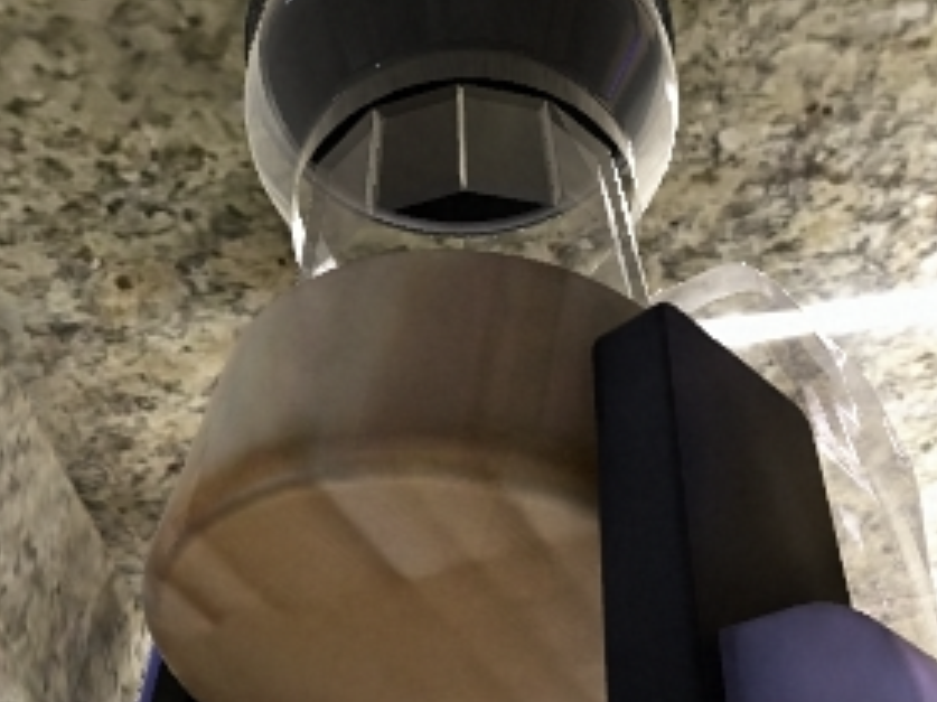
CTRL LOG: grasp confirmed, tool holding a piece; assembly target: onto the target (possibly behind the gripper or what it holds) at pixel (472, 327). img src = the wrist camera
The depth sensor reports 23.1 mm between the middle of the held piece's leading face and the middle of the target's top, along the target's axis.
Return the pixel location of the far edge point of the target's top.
(476, 452)

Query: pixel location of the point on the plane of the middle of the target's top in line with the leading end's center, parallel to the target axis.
(468, 287)

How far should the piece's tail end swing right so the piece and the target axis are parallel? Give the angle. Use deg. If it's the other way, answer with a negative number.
8

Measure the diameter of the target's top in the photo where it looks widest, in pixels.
362

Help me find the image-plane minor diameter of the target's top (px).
270

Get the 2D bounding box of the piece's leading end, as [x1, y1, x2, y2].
[222, 244, 725, 585]

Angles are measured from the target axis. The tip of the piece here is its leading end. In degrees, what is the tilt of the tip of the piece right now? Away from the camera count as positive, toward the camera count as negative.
-2°

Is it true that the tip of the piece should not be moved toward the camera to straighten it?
Yes

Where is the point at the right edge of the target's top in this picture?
(651, 319)

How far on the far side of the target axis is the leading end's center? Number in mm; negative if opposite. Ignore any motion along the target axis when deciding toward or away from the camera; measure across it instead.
-6

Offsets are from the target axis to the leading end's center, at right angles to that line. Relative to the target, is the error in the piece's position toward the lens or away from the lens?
Toward the lens

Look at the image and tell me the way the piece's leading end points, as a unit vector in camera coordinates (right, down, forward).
[0.06, -0.58, 0.81]

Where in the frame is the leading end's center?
(472, 437)

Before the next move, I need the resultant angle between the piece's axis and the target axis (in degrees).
9
